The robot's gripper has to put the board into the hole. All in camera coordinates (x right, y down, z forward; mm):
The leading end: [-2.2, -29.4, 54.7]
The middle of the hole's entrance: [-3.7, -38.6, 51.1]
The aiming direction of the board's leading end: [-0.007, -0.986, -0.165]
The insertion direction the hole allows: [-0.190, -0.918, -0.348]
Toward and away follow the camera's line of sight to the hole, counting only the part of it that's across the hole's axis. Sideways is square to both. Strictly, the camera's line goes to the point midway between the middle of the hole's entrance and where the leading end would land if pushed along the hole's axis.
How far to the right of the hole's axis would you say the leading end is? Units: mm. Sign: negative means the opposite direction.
0
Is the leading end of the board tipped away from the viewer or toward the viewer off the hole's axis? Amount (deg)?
Away, 11 degrees
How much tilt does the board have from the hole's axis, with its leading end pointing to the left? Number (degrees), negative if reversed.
-10
